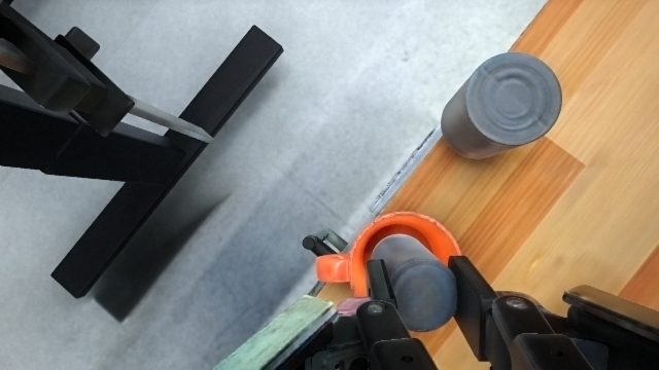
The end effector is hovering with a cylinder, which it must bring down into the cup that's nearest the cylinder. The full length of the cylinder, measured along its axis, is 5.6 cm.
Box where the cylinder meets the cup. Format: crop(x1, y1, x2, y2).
crop(300, 110, 560, 370)
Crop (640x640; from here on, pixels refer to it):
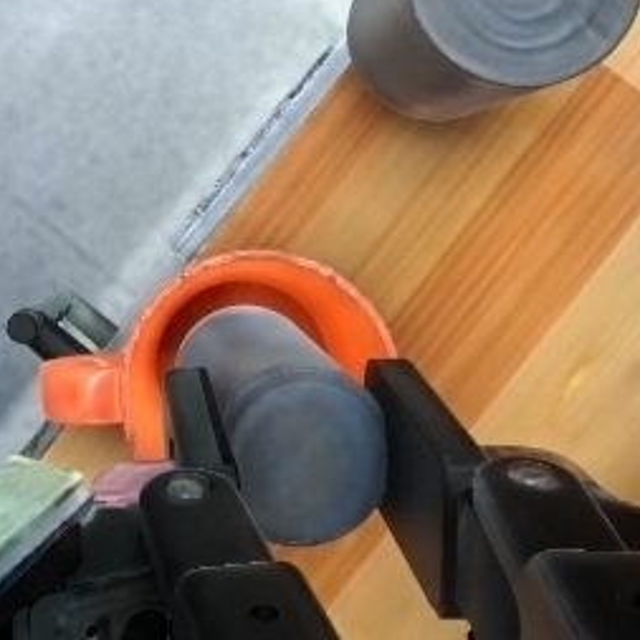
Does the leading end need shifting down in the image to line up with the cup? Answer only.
yes
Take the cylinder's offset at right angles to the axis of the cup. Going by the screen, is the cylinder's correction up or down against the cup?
The correction is down on the screen.
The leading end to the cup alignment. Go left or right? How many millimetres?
right, 4.0 mm
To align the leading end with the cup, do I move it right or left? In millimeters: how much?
right, 4.0 mm
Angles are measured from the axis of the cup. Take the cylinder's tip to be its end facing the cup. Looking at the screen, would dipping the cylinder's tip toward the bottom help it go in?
Yes
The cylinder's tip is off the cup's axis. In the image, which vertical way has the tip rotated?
Up
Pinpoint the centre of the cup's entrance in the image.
(259,391)
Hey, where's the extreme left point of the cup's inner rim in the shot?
(127,389)
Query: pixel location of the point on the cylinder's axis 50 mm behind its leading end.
(298,453)
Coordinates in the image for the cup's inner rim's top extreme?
(258,258)
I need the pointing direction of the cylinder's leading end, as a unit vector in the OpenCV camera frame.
[0.00, -0.05, 1.00]
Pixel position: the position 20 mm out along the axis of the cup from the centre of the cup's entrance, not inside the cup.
(271,407)
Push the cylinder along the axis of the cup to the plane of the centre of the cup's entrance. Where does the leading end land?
(239,368)
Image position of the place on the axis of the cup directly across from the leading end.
(265,398)
